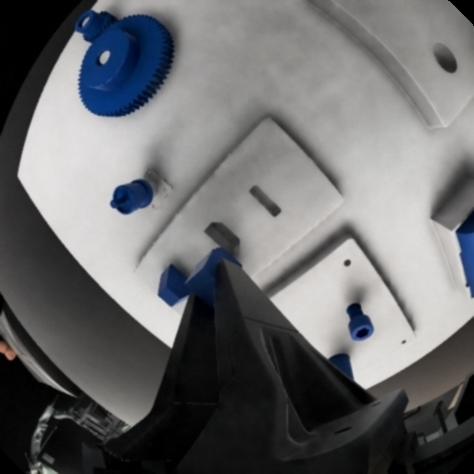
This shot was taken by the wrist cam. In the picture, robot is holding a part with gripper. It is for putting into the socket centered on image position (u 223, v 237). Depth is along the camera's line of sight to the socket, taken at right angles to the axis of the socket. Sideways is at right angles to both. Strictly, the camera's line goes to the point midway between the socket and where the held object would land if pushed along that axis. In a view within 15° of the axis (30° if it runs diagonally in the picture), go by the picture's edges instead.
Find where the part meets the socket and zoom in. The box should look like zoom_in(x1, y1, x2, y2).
zoom_in(170, 200, 280, 310)
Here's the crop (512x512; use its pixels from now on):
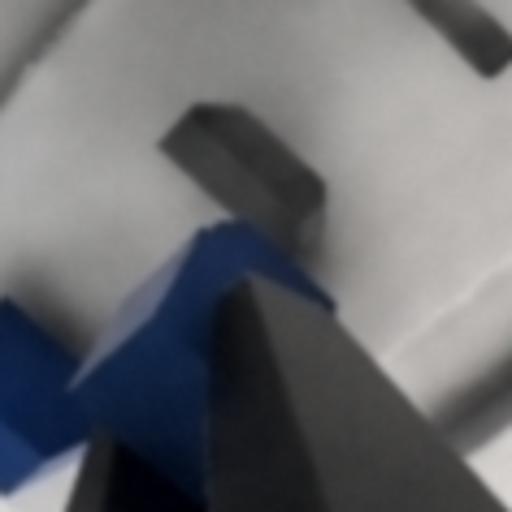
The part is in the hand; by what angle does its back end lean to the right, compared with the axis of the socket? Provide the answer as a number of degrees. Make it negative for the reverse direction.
2
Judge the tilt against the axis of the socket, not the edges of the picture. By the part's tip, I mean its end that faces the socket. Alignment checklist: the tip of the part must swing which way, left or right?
right
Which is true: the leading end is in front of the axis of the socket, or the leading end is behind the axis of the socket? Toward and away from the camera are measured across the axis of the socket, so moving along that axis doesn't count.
Behind
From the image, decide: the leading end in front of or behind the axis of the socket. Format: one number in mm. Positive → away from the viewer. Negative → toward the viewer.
7.9
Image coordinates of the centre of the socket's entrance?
(250, 176)
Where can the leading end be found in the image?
(266, 285)
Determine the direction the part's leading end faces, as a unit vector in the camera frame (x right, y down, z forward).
[0.17, -0.41, 0.90]
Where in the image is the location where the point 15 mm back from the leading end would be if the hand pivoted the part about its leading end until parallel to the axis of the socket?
(229, 363)
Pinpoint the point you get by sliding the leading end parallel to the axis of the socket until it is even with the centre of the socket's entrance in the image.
(275, 264)
